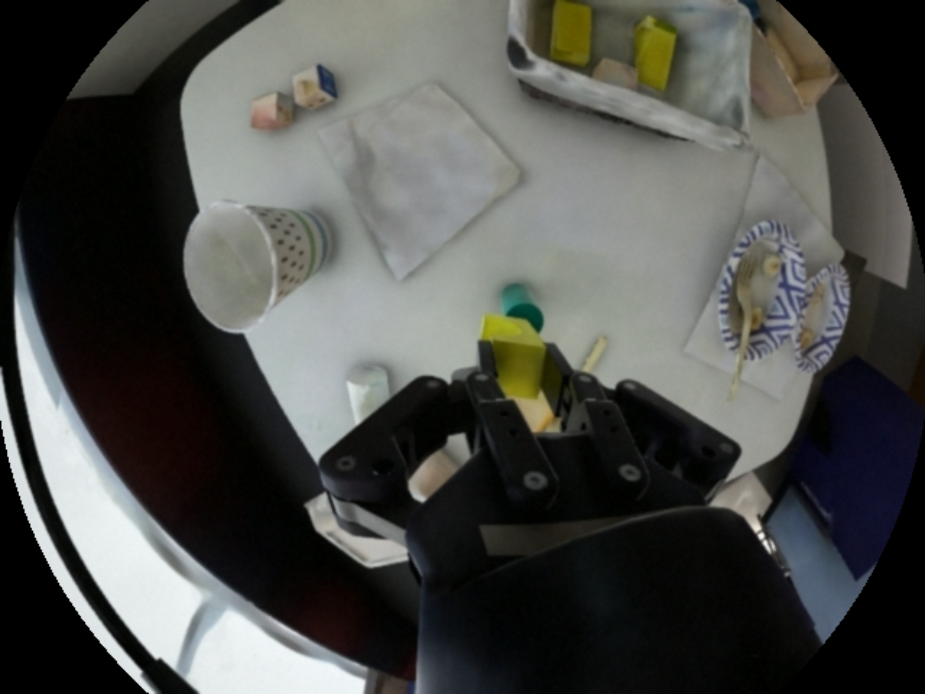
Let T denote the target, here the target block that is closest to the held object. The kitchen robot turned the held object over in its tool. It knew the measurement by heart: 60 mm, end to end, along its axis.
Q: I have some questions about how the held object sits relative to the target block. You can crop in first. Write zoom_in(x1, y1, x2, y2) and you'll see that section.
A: zoom_in(420, 270, 570, 420)
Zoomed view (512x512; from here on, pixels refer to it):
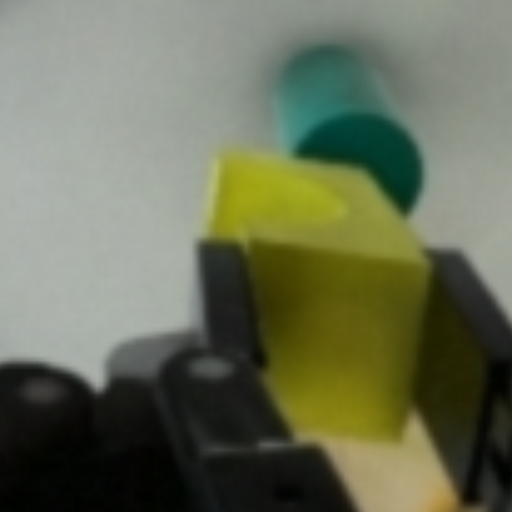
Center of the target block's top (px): [356, 179]
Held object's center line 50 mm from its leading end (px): [318, 321]
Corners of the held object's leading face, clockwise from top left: [218, 145], [364, 168], [335, 307], [193, 287]
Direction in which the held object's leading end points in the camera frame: [-0.01, -0.32, 0.95]
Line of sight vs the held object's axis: 18°
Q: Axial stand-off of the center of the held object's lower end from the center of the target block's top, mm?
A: Hard to tell from this far: roughly 1 to 25 mm. A closer look would help.
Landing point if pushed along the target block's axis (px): [275, 208]
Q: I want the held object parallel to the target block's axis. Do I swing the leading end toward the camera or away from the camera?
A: Toward
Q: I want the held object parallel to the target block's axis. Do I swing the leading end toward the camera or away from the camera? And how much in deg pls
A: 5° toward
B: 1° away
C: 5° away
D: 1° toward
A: A
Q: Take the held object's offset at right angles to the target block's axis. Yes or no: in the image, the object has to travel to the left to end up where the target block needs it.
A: No
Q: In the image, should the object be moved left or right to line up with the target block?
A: Right
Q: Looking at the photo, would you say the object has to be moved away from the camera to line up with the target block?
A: No
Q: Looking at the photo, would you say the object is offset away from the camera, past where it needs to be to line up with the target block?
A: Yes
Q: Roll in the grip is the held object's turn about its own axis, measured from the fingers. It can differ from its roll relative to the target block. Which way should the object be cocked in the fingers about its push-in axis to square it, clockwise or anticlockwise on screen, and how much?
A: anticlockwise, 6°
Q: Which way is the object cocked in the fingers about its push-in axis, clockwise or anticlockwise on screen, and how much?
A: clockwise, 6°
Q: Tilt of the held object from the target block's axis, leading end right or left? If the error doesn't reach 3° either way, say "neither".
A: Left
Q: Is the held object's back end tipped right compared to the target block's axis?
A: Yes
